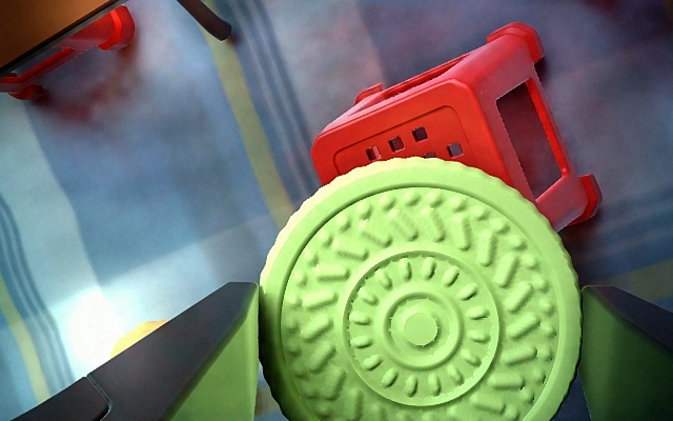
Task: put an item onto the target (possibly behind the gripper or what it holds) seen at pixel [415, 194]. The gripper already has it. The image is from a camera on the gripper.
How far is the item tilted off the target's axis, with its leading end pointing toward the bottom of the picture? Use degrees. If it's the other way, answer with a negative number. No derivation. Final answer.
8

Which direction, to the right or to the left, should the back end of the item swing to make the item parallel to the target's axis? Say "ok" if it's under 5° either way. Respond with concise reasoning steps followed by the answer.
Leading end at (415, 315)
10 mm back along its center line: (422, 333)
If it were straight, that would be at (393, 342)
The difference has a component of 27.4 px to the right
At about 7.52 px/mm, that's 27.4 / 7.52 = 3.6 mm
Its back end leans asin(3.6 / 10) = 21° that way, so its leading end points to the left
Final answer: left

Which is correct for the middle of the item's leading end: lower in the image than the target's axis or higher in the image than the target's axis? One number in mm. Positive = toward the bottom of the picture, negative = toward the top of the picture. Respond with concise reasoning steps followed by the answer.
Leading end at (415, 315), target at (415, 194)
Gap along the axis ≈ 11.1 mm
Pushed straight on, it lands at (435, 290)
Its miss has a component of 93.9 px toward the bottom of the picture
Scale that way ≈ 6.32 px/mm
Offset = 93.9 / 6.32 = 14.9 mm
Final answer: 14.9

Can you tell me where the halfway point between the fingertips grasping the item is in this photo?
(407, 320)

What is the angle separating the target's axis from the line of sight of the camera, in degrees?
20°

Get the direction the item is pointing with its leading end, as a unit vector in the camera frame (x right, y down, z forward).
[0.00, -0.10, 0.99]

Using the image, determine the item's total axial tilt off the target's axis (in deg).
23°
